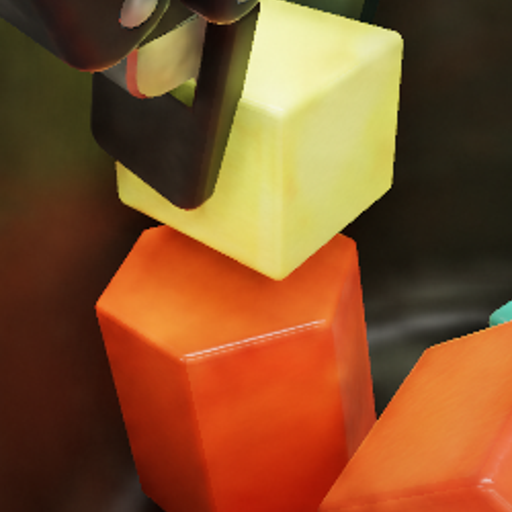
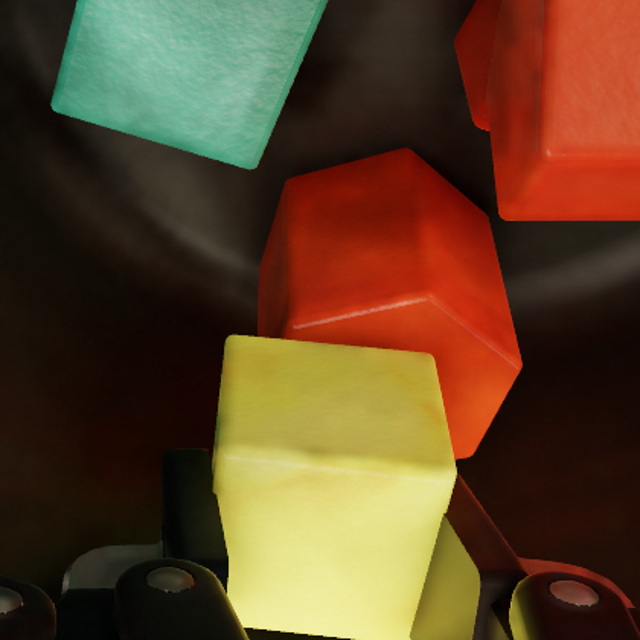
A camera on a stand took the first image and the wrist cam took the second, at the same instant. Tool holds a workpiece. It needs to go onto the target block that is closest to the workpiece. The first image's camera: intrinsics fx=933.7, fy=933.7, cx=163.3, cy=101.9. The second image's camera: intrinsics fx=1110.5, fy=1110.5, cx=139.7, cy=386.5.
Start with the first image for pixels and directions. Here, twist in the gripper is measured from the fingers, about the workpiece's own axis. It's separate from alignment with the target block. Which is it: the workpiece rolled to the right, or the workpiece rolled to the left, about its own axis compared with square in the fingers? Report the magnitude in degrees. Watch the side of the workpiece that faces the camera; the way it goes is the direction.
0 deg

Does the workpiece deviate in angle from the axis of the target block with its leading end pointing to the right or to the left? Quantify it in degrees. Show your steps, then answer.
Leading end at [254, 196]
20 mm back along its center line: [254, 87]
If it were straight, that would be at [236, 84]
The difference has a component of 16.4 px to the right
At about 6.6 px/mm, that's 16.4 / 6.6 = 2.5 mm
Its back end leans asin(2.5 / 20) = 7° that way, so its leading end points to the left
Final answer: 7 deg left

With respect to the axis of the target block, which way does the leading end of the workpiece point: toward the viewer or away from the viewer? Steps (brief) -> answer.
If it were straight, the workpiece would be seen about 60° from end-on
It's seen about 55° from end-on
Its back end leans 60 - 55 = 5° toward the viewer, so its leading end points away from the viewer
Final answer: Away

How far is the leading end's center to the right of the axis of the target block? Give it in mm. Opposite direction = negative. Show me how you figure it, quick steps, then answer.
Leading end at [254, 196], target block at [226, 270]
Gap along the axis ≈ 6.8 mm
Pushed straight on, it lands at [260, 232]
Its miss has a component of 39.8 px to the right
Scale that way ≈ 6.26 px/mm
Offset = 39.8 / 6.26 = 6.4 mm
Final answer: 6.4

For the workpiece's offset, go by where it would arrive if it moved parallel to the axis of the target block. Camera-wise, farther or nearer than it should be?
Farther
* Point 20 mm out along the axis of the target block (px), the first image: [205, 157]
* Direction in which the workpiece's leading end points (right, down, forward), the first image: [0.05, 0.87, 0.48]
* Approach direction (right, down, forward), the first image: [0.18, 0.90, 0.40]
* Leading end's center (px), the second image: [314, 428]
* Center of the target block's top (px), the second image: [385, 395]
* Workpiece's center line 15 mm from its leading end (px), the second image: [317, 491]
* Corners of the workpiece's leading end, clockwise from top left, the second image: [226, 329], [434, 349], [394, 517], [208, 498]
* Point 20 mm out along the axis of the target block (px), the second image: [395, 492]
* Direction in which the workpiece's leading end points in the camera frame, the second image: [0.10, -0.58, 0.81]
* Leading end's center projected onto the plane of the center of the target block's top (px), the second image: [313, 397]
